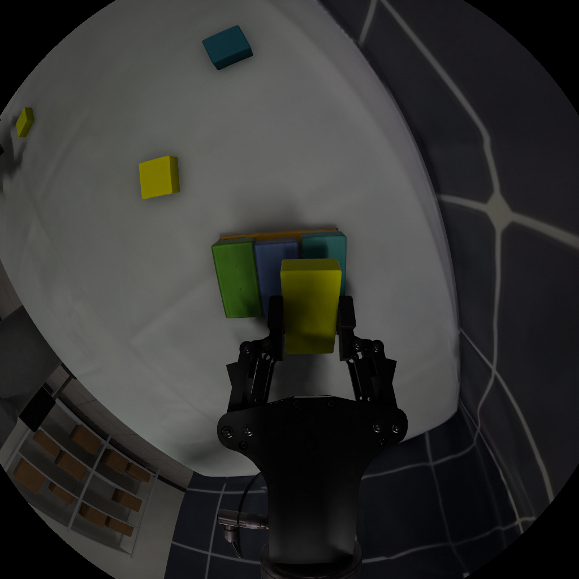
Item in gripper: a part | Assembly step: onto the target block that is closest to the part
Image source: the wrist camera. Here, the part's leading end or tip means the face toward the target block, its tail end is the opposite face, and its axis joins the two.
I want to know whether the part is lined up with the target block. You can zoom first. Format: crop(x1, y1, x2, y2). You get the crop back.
crop(220, 190, 390, 360)
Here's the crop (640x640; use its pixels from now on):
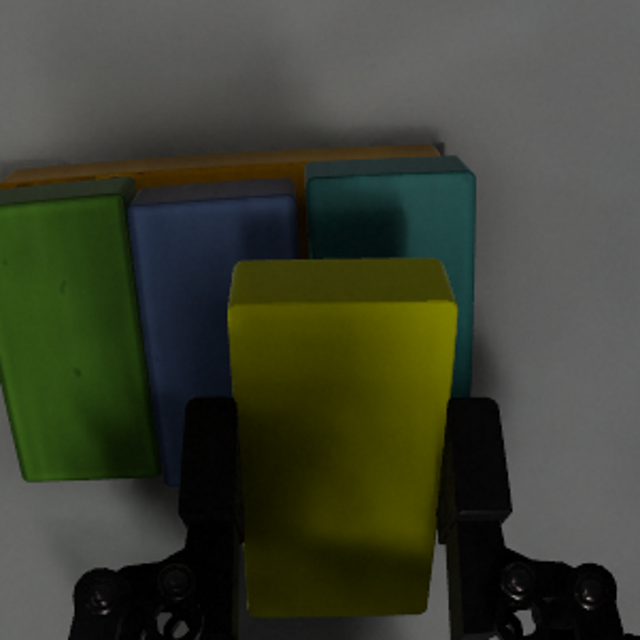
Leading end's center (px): (337, 427)
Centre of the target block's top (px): (224, 352)
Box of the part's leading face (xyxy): [232, 256, 443, 561]
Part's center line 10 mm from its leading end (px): (340, 465)
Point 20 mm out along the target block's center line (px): (217, 401)
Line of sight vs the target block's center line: 25 deg
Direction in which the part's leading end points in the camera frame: [0.03, -0.53, 0.85]
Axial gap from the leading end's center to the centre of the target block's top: 28.0 mm
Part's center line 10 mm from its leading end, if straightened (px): (341, 459)
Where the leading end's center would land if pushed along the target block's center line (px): (328, 355)
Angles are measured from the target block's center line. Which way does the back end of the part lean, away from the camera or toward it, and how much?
Away from the camera, 6 degrees.
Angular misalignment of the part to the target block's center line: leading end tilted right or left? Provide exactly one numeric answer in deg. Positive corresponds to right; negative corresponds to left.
+1
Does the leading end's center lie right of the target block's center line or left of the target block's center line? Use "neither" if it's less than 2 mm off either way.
Right
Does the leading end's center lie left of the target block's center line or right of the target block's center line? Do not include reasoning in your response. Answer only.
Right
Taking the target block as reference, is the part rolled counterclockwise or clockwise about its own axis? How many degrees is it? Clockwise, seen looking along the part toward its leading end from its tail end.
Clockwise, 2 deg
